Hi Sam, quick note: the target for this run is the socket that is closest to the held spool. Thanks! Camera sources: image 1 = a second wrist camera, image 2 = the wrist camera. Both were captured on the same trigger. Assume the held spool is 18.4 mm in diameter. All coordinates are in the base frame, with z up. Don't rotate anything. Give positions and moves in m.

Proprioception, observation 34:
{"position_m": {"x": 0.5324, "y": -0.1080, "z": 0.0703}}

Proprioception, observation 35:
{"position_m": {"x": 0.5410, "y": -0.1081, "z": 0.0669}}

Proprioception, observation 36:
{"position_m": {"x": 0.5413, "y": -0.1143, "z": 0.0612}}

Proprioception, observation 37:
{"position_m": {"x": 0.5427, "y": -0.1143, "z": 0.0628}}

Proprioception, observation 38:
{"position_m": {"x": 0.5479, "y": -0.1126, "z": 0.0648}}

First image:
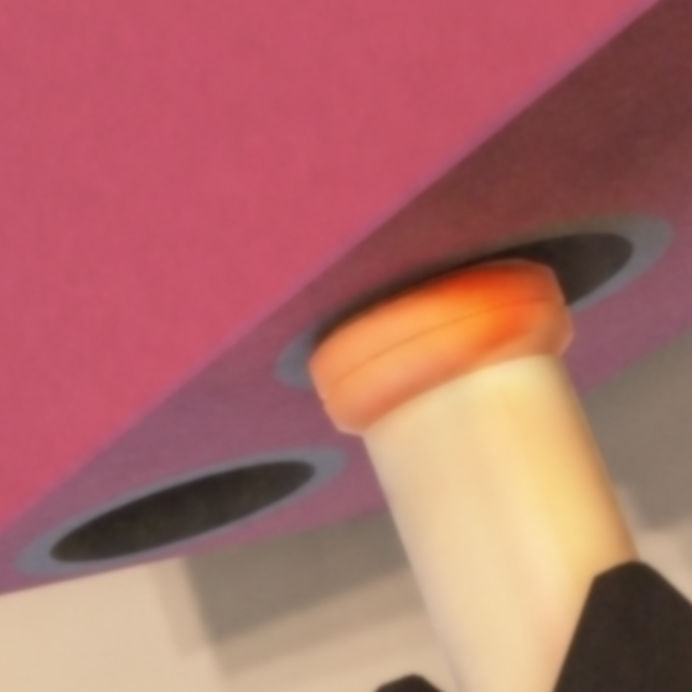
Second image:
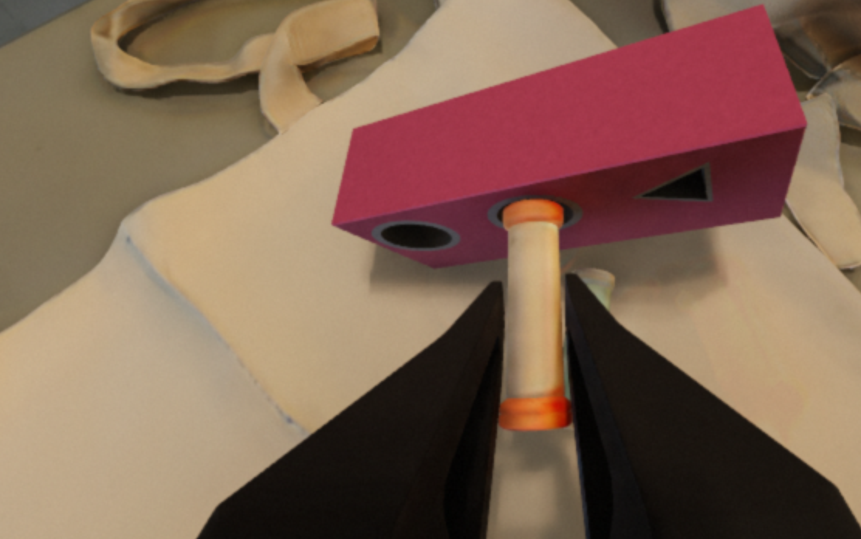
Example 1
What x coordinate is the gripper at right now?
0.5479
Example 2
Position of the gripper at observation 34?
{"x": 0.5324, "y": -0.1080, "z": 0.0703}
